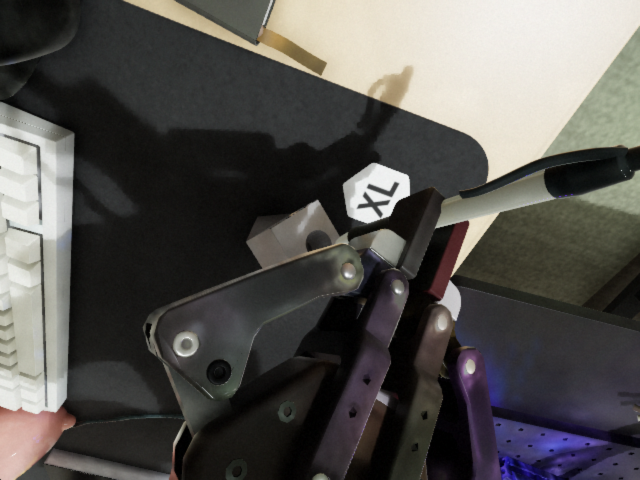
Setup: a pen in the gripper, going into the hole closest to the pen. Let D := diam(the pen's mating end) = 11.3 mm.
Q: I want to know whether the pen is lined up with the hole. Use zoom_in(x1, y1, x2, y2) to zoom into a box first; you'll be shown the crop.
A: zoom_in(280, 200, 390, 310)
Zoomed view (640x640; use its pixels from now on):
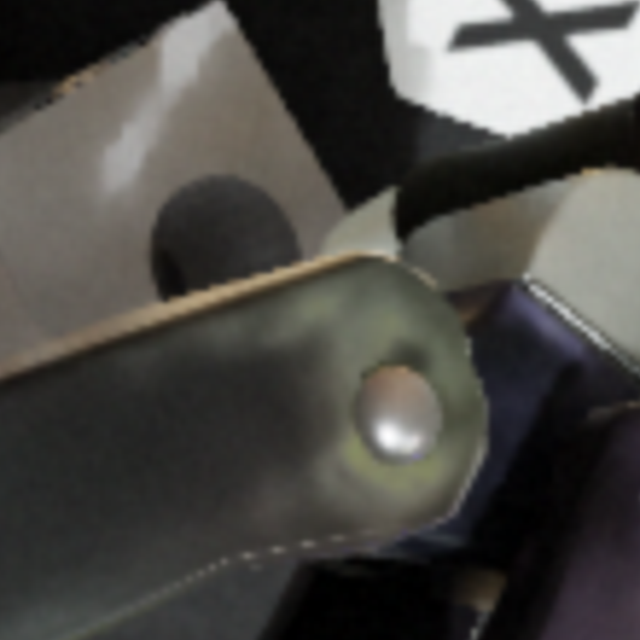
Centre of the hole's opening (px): (227, 261)
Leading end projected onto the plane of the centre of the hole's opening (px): (326, 253)
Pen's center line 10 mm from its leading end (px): (395, 233)
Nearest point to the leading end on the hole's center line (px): (238, 257)
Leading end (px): (337, 250)
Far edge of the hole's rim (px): (297, 237)
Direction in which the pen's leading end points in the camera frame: [-0.49, 0.16, 0.85]
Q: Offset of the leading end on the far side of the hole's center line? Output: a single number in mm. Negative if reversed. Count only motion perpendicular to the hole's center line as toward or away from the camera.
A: 11.1
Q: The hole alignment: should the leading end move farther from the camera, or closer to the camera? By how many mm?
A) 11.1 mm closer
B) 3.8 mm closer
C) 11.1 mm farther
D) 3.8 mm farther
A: A
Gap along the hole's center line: 1.9 mm
